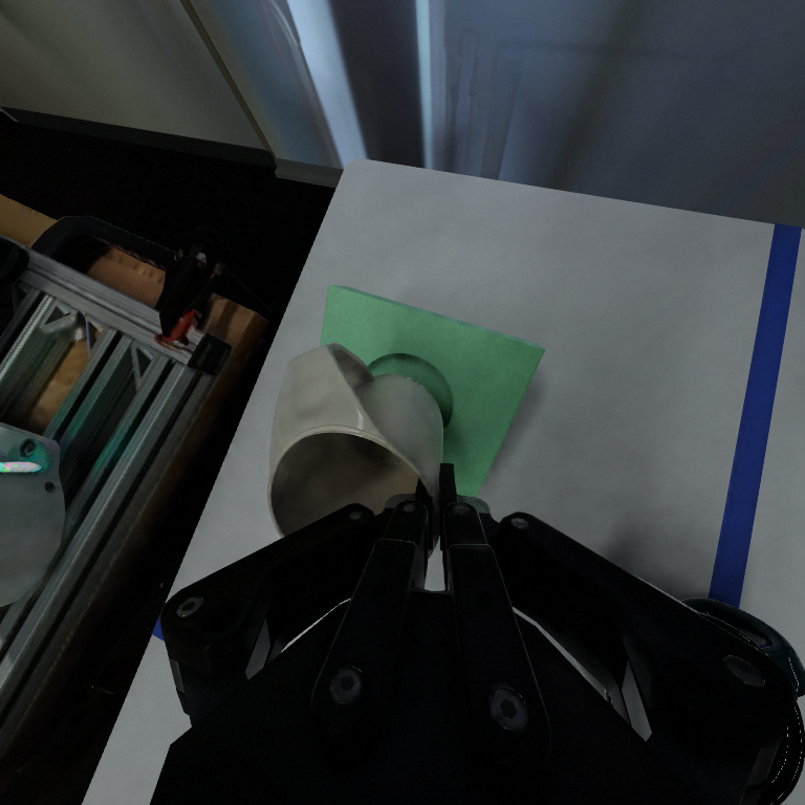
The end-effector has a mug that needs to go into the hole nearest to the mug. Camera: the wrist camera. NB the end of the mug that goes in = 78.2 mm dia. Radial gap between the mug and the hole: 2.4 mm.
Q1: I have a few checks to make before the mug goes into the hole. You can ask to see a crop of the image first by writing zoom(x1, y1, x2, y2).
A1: zoom(230, 370, 500, 640)
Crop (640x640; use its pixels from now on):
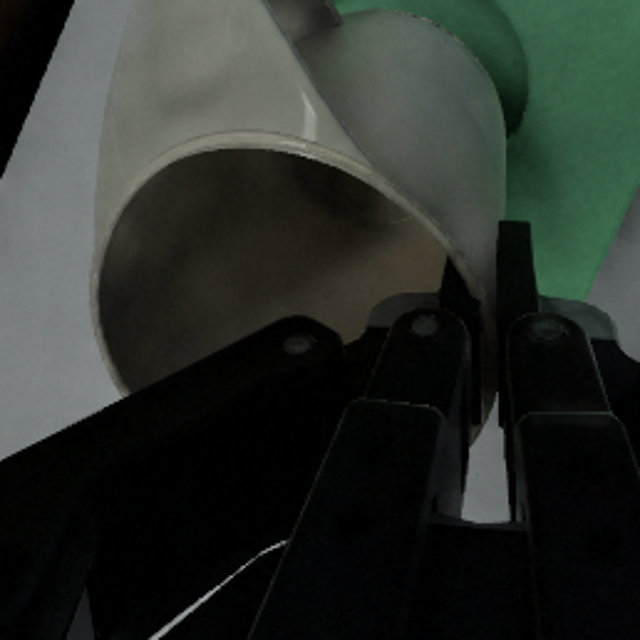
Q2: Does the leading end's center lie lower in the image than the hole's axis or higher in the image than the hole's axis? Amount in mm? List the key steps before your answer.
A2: Leading end at [383, 122], hole at [407, 79]
Gap along the axis ≈ 21.3 mm
Pushed straight in, it lands at [401, 98]
Its miss has a component of 19.6 px toward the bottom of the picture
Scale that way ≈ 2.67 px/mm
Offset = 19.6 / 2.67 = 7.3 mm
So: lower, 7.3 mm
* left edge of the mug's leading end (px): [270, 115]
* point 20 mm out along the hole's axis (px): [391, 100]
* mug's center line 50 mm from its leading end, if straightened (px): [327, 198]
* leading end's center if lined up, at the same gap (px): [390, 102]
